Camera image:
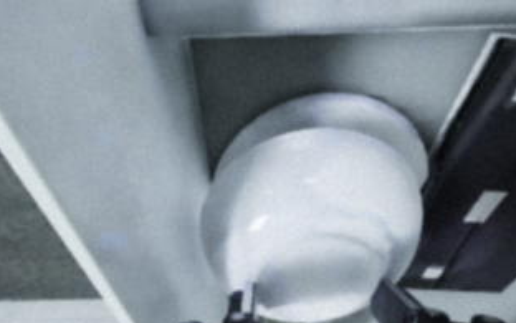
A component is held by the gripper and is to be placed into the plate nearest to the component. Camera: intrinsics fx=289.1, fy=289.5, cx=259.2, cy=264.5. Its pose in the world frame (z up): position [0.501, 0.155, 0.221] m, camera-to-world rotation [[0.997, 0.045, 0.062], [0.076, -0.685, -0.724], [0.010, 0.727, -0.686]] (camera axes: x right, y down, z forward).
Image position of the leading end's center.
(307,238)
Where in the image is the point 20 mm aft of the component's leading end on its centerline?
(311,261)
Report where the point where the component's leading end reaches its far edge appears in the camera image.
(321,300)
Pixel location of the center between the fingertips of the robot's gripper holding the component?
(312,291)
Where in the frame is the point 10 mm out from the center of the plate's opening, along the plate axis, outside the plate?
(317,218)
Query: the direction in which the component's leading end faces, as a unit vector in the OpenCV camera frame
[-0.02, -0.72, 0.69]
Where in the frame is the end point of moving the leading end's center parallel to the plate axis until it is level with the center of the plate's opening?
(298,192)
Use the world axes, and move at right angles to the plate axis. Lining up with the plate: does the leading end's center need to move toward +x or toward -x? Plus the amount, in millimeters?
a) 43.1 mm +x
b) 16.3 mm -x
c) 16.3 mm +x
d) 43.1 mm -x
c
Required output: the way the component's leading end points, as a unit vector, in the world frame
[-0.01, -0.01, -1.00]
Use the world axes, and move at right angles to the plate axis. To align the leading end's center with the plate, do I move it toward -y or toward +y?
-y
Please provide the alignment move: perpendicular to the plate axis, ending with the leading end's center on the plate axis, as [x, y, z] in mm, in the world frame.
[16.3, -15.0, 0.0]
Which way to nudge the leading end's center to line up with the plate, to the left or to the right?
Right
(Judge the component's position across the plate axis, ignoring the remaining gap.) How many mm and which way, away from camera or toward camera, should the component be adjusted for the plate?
19.9 mm away from the camera.
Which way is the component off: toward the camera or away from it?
Toward the camera, 19.9 mm.
